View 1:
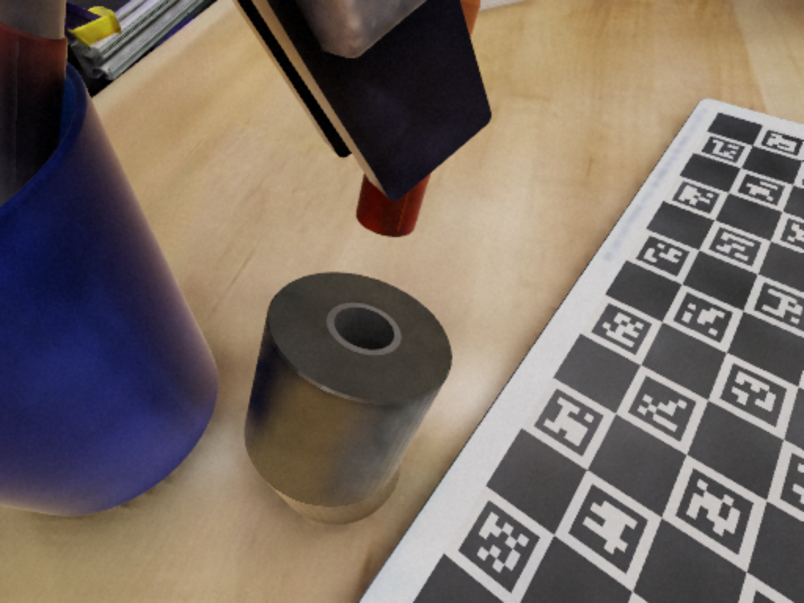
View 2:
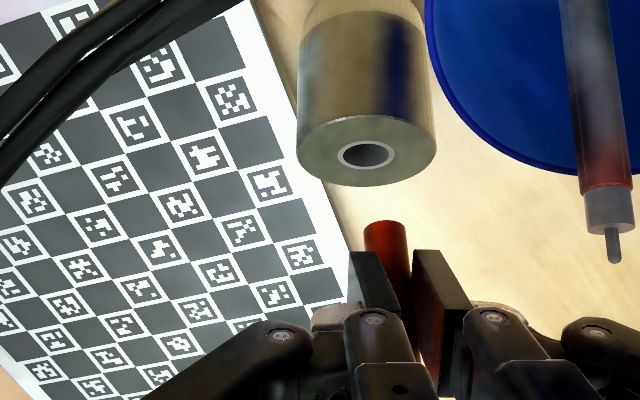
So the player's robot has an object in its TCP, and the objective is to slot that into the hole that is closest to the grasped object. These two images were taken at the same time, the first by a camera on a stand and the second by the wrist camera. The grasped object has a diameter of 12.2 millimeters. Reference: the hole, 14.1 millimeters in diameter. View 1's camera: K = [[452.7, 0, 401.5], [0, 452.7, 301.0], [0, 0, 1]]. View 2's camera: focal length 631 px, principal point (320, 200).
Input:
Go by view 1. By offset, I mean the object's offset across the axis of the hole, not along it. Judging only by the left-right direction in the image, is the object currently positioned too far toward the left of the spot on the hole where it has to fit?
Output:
Yes

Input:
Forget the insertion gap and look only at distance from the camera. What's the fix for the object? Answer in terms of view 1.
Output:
Move it toward the camera.

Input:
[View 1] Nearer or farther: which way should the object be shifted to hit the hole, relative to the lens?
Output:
Nearer

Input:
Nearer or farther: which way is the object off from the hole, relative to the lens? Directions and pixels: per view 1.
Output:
Farther

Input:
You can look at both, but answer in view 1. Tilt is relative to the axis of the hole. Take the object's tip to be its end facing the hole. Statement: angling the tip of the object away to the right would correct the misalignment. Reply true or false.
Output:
false

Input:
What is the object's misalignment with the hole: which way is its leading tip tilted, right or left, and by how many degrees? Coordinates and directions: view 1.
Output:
Right, 4.3 degrees
